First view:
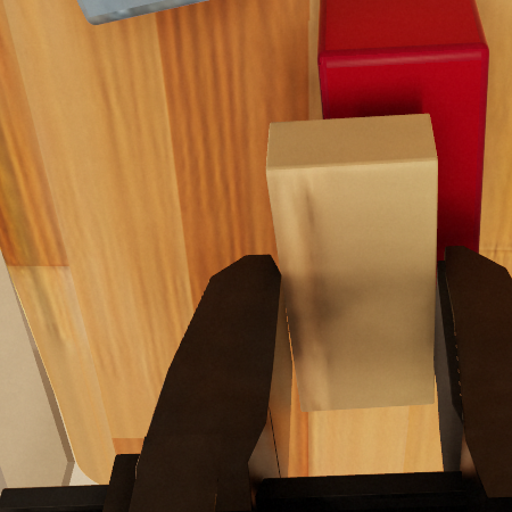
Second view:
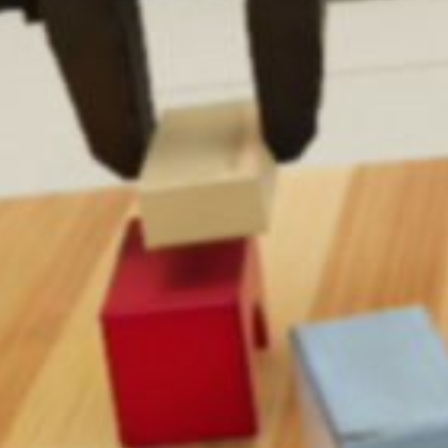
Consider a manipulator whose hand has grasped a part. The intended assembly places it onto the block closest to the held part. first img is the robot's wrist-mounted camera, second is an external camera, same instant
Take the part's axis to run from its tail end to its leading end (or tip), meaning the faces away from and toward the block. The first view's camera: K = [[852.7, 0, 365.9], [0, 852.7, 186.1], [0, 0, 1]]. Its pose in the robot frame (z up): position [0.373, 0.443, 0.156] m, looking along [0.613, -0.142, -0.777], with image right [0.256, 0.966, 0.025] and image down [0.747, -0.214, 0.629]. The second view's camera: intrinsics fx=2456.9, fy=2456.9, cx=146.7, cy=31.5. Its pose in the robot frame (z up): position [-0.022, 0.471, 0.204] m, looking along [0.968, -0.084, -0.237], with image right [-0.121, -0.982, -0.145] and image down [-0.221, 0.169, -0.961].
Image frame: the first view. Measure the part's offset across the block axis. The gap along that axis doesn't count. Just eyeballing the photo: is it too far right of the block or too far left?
It's too far left.
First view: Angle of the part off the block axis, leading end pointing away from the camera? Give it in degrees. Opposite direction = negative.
0
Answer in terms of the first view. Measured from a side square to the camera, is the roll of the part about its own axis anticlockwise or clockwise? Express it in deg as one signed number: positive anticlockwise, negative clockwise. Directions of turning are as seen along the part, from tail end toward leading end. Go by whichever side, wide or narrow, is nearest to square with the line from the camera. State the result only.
1
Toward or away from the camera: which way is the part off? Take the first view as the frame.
Away from the camera
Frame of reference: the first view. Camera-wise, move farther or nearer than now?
Nearer
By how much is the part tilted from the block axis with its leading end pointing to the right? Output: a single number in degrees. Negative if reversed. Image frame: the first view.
-1
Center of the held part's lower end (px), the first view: [358, 251]
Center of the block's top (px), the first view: [406, 194]
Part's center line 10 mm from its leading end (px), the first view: [360, 292]
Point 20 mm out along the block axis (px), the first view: [413, 270]
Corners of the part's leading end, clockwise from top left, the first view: [269, 119], [429, 110], [427, 354], [302, 362]
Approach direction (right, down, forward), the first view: [-0.02, -0.63, 0.78]
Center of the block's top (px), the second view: [179, 254]
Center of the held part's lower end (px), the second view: [217, 196]
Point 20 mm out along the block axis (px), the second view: [165, 165]
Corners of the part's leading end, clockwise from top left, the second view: [170, 162], [281, 148], [269, 235], [145, 250]
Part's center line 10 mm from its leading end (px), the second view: [209, 152]
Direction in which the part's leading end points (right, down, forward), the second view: [0.16, 0.96, 0.23]
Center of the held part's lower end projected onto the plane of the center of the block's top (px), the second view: [223, 243]
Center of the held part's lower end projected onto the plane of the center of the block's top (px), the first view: [357, 213]
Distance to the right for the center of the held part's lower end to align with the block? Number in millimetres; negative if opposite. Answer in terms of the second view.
-9.8
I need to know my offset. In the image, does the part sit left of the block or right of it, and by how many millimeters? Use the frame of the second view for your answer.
Right of it, 9.8 mm
